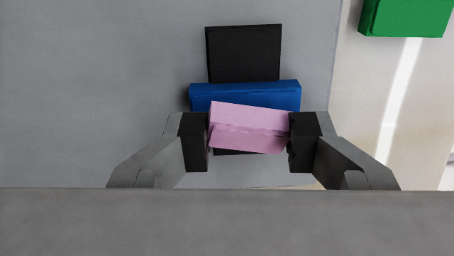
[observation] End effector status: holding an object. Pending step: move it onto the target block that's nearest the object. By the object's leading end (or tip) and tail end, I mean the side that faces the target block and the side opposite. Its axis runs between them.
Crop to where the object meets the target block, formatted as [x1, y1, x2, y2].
[120, 20, 340, 240]
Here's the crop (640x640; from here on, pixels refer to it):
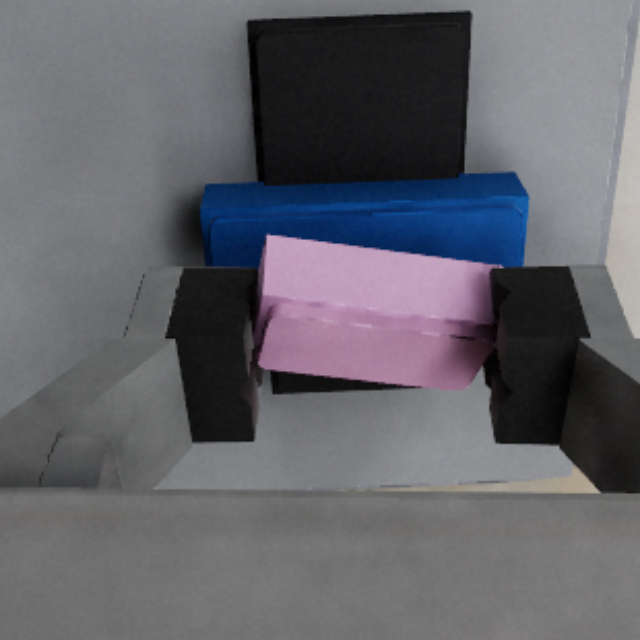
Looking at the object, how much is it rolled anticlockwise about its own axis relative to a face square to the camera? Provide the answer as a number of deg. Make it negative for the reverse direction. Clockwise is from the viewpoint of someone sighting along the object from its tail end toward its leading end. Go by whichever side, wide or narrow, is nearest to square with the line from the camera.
-14
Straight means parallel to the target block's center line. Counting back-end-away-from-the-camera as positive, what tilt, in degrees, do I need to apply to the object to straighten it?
-26 degrees
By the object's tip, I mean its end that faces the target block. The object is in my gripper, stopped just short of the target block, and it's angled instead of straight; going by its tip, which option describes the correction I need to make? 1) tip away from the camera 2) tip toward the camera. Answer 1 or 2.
1
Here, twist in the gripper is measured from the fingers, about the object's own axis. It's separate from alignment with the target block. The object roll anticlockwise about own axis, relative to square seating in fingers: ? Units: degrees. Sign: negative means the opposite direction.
-13
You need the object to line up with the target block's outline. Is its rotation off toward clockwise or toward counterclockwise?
It's off toward clockwise.
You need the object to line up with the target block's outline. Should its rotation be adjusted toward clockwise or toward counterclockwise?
It should be adjusted toward counterclockwise.
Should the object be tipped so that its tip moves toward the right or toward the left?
Its tip should move toward the left.
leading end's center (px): (372, 284)
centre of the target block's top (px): (366, 257)
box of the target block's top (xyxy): [206, 207, 525, 305]
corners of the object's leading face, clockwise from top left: (266, 234), (502, 265), (465, 328), (251, 302)
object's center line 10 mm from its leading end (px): (373, 346)
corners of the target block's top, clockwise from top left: (206, 220), (525, 207), (517, 292), (214, 305)
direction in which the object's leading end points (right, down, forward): [0.03, -0.83, 0.56]
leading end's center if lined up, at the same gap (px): (371, 287)
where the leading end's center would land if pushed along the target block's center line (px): (367, 255)
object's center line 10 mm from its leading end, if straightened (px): (378, 321)
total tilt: 27°
